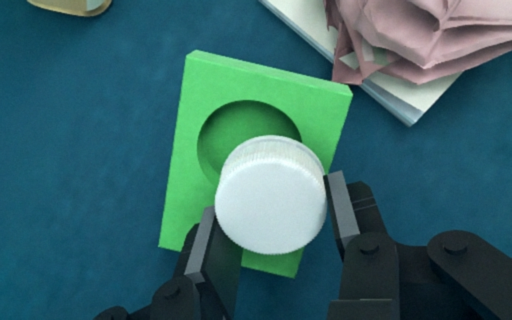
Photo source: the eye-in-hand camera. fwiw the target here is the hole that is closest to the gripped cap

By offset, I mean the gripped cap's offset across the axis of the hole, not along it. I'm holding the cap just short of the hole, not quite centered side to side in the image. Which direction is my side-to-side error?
Rightward.
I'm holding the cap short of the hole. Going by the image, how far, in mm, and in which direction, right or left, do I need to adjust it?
10.4 mm, left
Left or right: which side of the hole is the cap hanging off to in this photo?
right
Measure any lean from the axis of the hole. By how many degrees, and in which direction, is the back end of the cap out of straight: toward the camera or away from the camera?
2°, away from the camera
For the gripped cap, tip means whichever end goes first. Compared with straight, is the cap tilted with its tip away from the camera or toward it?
It's tilted with its tip toward the camera.
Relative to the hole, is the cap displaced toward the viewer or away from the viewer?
Away from the viewer
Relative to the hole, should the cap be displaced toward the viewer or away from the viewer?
Toward the viewer
